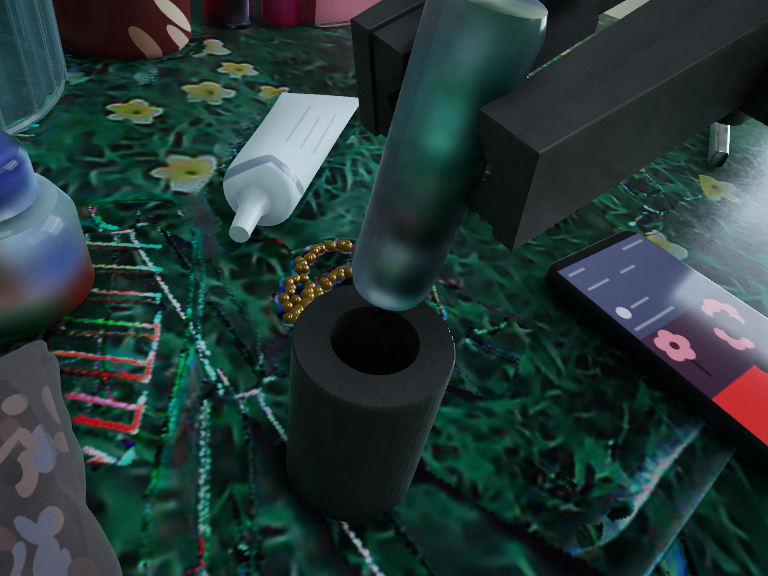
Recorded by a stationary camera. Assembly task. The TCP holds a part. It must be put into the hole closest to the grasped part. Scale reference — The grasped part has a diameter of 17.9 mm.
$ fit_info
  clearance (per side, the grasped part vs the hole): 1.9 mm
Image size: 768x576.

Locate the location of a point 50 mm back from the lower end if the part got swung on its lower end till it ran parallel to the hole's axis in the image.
(438, 44)
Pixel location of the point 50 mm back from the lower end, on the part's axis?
(471, 56)
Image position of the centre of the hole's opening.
(375, 338)
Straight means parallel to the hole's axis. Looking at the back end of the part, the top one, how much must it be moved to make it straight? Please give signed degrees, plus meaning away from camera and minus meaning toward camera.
+2°
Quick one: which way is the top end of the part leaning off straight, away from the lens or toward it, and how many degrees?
Toward the lens, 2°
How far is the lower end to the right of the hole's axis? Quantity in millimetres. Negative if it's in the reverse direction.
1
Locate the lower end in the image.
(389, 282)
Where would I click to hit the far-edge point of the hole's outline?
(381, 307)
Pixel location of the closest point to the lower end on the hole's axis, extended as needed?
(386, 282)
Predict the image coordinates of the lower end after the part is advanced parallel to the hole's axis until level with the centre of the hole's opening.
(377, 338)
